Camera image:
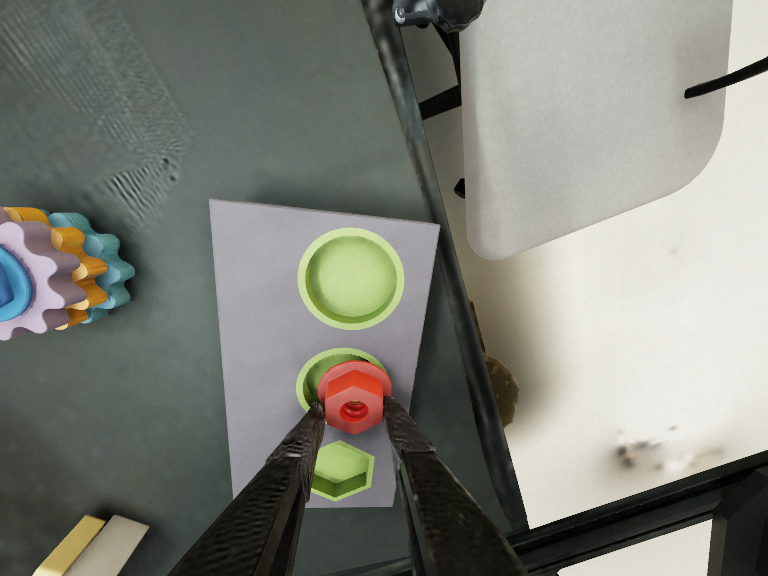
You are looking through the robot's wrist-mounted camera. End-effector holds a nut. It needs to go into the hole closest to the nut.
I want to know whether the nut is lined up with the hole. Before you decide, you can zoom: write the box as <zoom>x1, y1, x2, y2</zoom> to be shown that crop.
<zoom>270, 300, 460, 490</zoom>
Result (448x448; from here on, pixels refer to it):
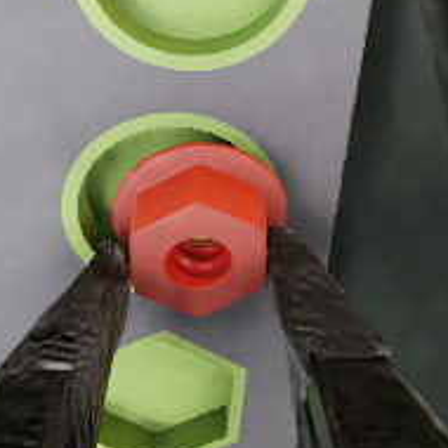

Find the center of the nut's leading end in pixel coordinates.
[201, 210]

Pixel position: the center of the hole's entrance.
[173, 209]

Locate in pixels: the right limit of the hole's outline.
[267, 212]

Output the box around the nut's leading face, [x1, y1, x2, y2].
[113, 139, 287, 274]

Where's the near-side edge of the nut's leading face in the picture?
[207, 139]

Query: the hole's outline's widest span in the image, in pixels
190

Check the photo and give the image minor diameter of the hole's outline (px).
157

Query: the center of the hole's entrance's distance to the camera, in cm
13.2 cm

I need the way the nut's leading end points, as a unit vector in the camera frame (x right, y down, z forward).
[-0.07, -0.37, 0.93]

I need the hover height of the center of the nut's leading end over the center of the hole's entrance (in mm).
2.2

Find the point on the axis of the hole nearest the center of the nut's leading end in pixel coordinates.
[172, 217]

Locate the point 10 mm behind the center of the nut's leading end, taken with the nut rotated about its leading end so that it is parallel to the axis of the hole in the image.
[200, 247]

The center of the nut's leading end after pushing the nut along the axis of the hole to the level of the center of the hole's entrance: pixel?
[201, 203]

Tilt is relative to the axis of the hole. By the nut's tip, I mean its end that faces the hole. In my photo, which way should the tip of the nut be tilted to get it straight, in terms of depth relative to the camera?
Away from the camera

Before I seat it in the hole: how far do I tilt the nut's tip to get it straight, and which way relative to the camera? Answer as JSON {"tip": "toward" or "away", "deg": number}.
{"tip": "away", "deg": 5}

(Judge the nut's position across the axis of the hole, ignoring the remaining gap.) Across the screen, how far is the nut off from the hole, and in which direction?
5.6 mm to the right

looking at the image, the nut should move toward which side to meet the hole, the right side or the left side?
the left side
